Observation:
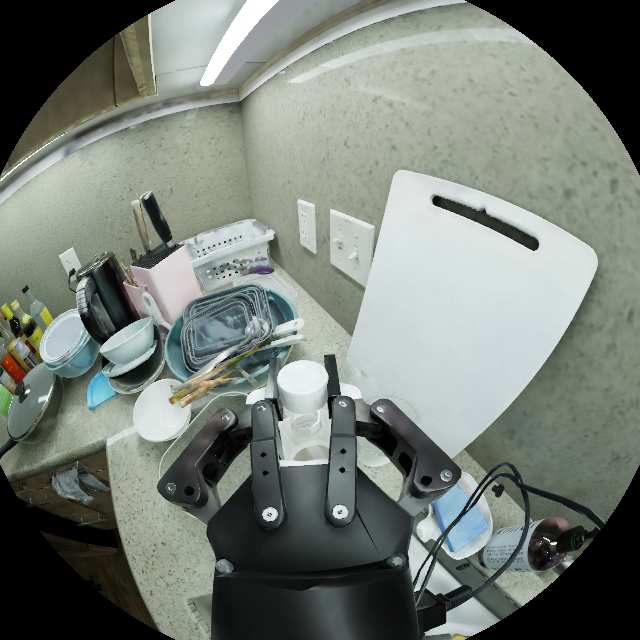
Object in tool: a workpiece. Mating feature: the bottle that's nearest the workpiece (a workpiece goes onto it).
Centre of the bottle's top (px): [304, 416]
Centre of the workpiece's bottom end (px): [304, 395]
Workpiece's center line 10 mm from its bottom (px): [303, 384]
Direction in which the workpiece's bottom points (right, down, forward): [0.03, 0.87, 0.50]
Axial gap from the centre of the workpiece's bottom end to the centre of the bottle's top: 42.9 mm
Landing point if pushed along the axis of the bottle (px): [308, 422]

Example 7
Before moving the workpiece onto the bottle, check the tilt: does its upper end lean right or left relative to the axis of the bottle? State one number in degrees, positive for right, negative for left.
2

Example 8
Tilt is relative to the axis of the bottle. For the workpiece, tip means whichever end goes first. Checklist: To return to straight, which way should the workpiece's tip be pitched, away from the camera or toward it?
The tip should be pitched 12° away from the camera.

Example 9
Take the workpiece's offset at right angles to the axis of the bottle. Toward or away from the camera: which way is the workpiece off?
Toward the camera
